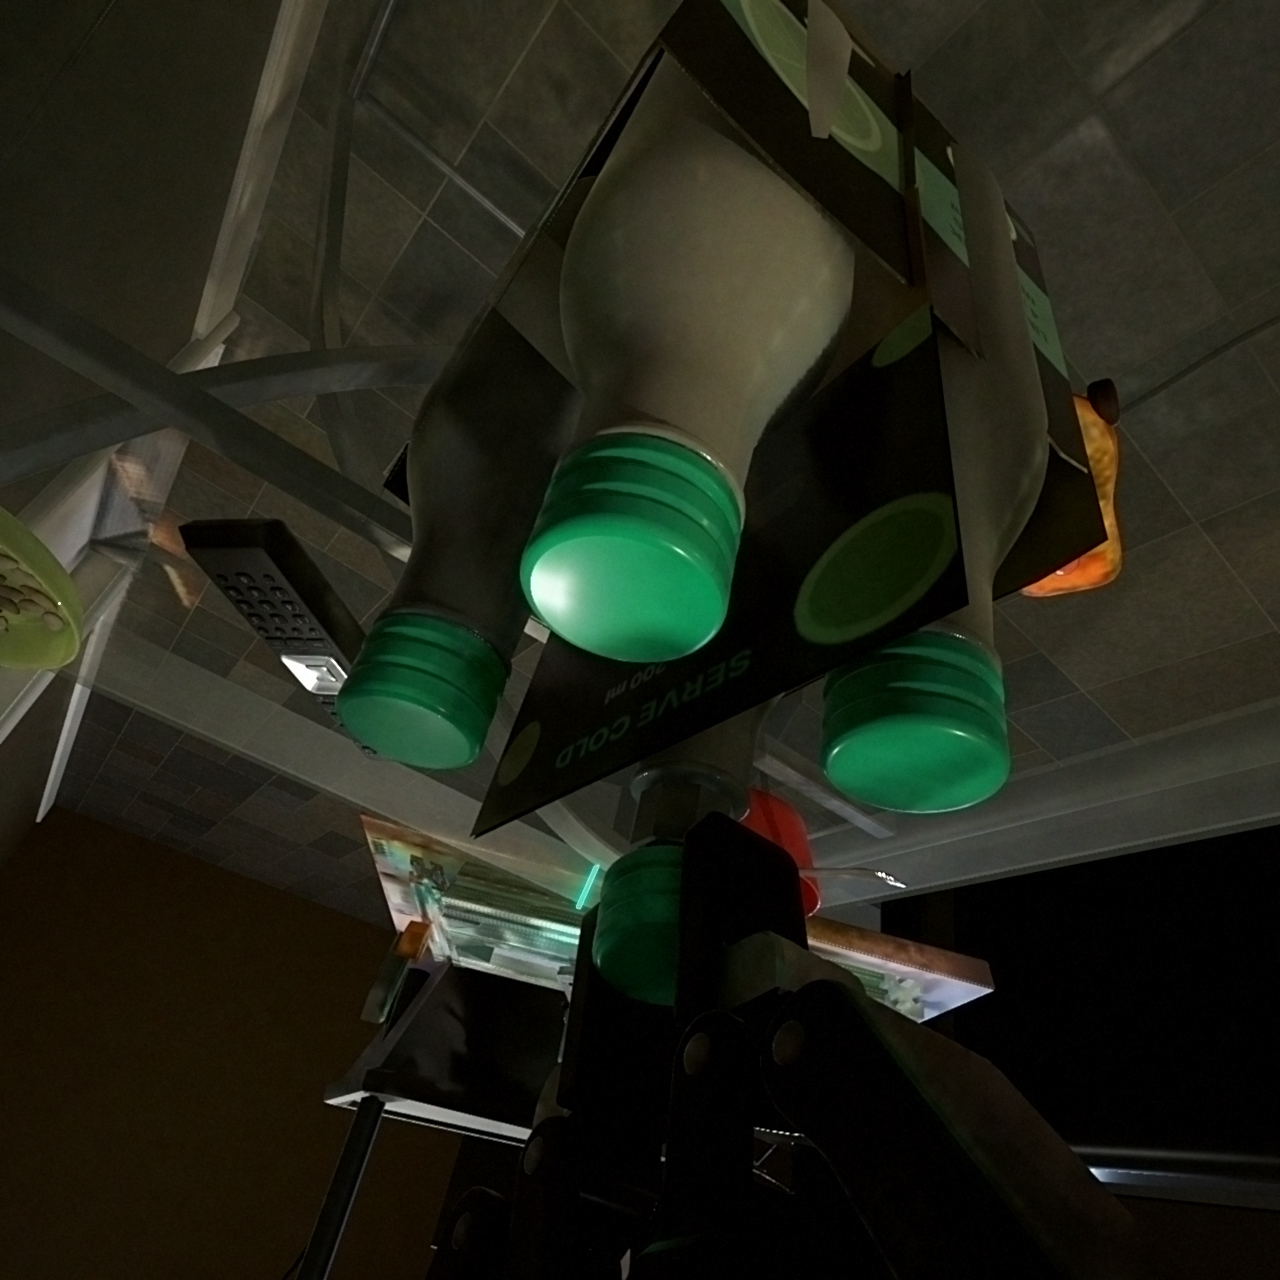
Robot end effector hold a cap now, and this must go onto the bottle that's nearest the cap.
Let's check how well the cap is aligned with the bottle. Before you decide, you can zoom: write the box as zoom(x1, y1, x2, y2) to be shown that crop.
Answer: zoom(510, 710, 850, 1050)
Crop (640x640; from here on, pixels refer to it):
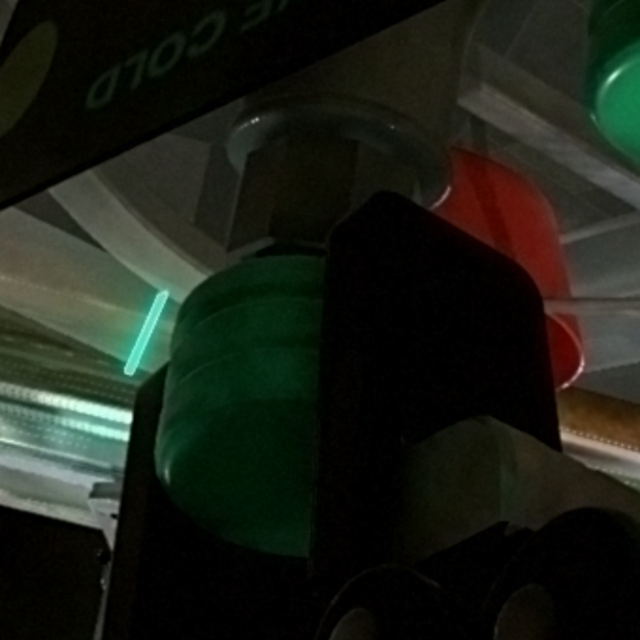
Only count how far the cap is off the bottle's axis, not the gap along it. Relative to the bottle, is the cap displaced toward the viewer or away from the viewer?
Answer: Toward the viewer
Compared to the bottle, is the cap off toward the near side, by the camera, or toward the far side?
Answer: Toward the near side, 9.4 mm.
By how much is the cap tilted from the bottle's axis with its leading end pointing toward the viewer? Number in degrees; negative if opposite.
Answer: -17
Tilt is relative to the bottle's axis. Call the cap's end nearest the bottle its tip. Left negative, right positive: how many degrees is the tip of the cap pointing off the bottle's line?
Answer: -5°
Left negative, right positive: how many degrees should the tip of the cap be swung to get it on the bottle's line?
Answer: 5°
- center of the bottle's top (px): [316, 279]
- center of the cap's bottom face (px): [304, 339]
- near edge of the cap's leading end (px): [315, 253]
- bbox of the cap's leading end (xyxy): [174, 252, 436, 417]
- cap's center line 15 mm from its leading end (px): [294, 481]
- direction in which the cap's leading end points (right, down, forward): [0.09, -0.58, 0.81]
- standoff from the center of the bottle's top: 10.0 mm
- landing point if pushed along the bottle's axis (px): [321, 243]
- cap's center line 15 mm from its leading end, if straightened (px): [276, 499]
